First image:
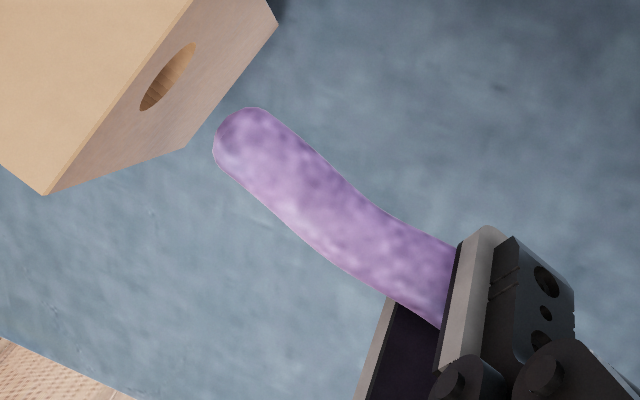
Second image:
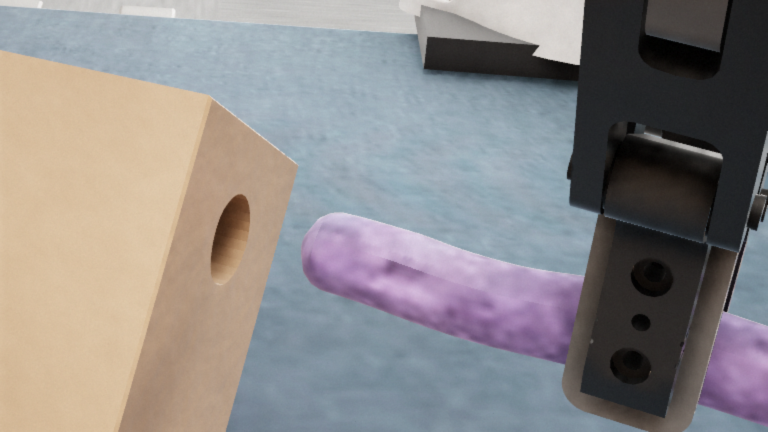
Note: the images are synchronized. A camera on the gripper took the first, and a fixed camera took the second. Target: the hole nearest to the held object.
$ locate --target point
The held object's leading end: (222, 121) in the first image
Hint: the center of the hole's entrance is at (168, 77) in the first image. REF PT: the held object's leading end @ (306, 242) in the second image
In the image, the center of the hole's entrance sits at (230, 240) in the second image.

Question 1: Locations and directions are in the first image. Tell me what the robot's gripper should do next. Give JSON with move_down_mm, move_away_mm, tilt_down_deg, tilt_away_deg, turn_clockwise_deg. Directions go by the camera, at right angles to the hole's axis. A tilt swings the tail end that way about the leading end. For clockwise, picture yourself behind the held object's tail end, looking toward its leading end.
{"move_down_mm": -0.1, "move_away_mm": 2.9, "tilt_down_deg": -1, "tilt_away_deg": -4, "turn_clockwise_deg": 0}
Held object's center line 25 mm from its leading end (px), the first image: (318, 201)
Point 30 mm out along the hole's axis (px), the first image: (285, 171)
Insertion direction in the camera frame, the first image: [-0.78, -0.62, -0.10]
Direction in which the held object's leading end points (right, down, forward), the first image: [-0.76, -0.63, -0.18]
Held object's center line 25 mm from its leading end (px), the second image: (433, 282)
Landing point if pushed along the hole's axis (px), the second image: (235, 225)
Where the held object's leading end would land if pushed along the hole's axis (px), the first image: (165, 75)
